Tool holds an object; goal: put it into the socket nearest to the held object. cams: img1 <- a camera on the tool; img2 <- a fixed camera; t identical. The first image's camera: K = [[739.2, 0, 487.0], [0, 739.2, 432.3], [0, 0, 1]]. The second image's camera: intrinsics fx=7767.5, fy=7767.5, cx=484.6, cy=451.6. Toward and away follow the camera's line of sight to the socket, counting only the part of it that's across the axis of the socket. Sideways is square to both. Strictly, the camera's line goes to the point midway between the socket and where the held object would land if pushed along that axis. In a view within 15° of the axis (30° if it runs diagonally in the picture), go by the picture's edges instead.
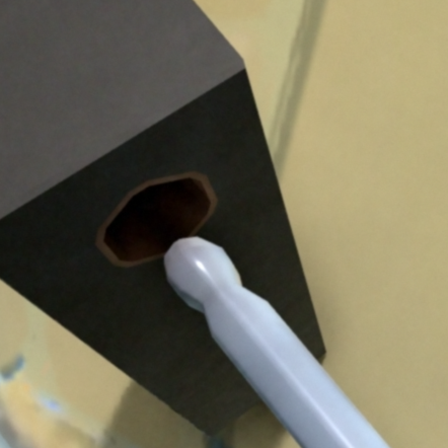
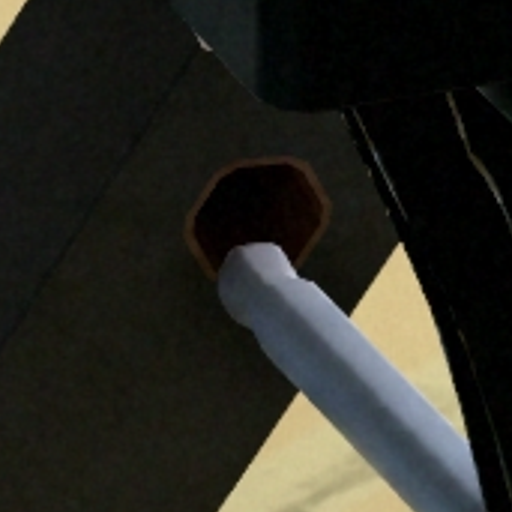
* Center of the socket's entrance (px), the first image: (159, 221)
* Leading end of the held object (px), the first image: (186, 254)
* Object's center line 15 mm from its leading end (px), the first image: (268, 354)
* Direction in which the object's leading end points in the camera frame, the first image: [-0.65, -0.72, 0.24]
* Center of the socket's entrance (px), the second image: (257, 220)
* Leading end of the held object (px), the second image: (244, 270)
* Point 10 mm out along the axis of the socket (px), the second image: (291, 283)
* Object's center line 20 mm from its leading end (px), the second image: (331, 360)
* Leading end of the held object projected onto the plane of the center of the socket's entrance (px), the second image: (236, 255)
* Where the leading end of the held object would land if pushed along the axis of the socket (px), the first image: (171, 236)
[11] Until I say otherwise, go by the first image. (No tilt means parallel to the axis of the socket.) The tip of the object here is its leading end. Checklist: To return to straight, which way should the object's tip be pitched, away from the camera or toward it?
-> The tip should be pitched 10.7° toward the camera.
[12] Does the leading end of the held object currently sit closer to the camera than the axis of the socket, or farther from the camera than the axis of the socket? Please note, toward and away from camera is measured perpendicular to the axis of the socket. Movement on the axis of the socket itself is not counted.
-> Farther
